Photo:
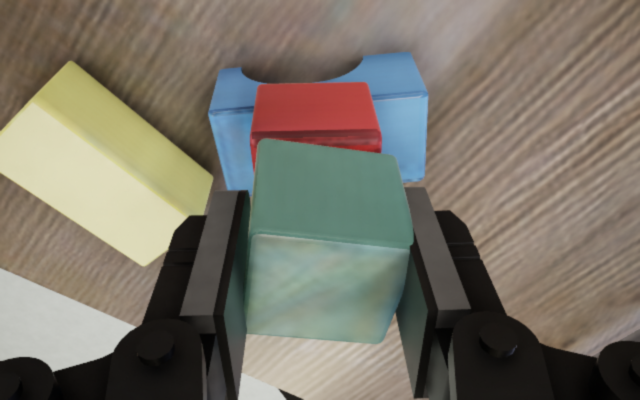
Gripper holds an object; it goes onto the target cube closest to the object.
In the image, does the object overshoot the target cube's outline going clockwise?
Yes.
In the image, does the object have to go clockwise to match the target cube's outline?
No.
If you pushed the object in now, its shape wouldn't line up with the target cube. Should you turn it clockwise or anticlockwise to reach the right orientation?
Turn it anticlockwise.
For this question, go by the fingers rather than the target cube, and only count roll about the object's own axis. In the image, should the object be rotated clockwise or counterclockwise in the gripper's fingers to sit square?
counterclockwise
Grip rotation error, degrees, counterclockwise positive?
-10°
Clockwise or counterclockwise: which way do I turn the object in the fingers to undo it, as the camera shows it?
counterclockwise
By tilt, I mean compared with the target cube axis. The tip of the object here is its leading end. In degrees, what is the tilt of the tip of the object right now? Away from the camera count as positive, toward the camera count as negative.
-4°
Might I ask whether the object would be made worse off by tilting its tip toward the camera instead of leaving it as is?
Yes
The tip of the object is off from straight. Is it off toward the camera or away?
toward
